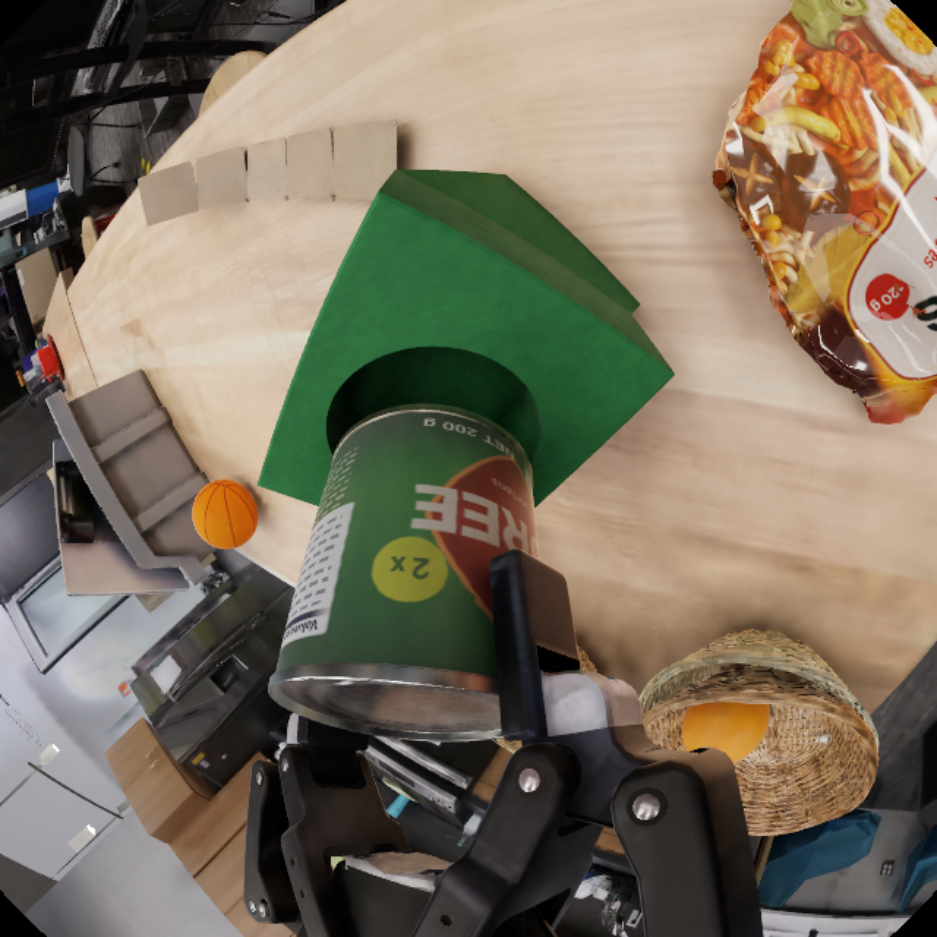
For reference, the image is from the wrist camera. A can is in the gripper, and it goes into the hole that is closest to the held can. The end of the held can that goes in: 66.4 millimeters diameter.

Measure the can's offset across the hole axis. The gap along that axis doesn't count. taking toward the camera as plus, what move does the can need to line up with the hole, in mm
+12.2 mm

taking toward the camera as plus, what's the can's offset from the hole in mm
-12.2 mm

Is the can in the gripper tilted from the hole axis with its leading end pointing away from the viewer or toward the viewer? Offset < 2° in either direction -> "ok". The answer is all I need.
ok

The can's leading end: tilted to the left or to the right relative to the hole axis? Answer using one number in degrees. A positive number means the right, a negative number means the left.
4.2

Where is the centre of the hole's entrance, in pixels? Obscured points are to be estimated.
x=433, y=440

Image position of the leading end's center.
x=431, y=483

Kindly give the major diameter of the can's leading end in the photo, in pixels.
200

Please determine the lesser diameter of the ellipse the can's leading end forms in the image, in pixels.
138

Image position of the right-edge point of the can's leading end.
x=531, y=489

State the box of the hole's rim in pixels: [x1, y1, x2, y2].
[326, 346, 540, 507]

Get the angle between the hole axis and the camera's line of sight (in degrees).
42.9

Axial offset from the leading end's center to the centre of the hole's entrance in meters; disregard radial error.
0.0078 m

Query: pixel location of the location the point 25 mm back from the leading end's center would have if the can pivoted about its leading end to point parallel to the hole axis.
x=431, y=548

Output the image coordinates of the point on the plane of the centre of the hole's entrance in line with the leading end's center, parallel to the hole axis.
x=431, y=466
